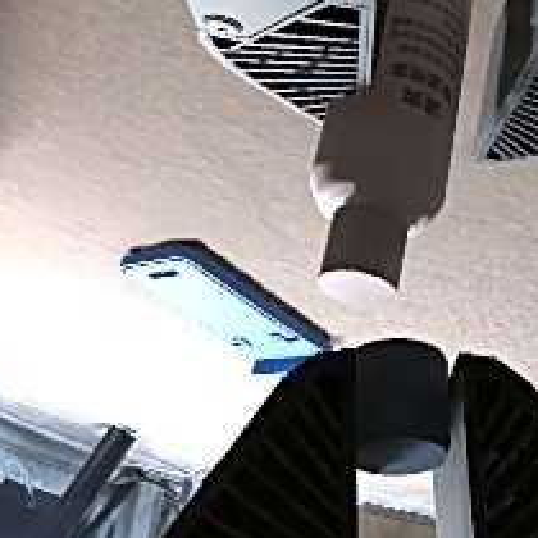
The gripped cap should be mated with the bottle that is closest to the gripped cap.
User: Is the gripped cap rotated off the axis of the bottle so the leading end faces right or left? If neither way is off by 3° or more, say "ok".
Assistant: left

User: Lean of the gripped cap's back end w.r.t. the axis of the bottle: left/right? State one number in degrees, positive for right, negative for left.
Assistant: 10

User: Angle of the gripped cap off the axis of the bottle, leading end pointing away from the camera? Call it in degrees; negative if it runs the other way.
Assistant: 9

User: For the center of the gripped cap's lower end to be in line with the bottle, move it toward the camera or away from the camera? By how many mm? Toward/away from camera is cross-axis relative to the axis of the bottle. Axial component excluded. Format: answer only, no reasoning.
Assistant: toward, 4.8 mm
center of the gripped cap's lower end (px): [394, 362]
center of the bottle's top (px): [356, 289]
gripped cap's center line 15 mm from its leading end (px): [398, 457]
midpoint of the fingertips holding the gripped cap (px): [395, 394]
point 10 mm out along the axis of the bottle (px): [344, 353]
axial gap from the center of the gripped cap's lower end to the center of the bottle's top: 8.1 mm
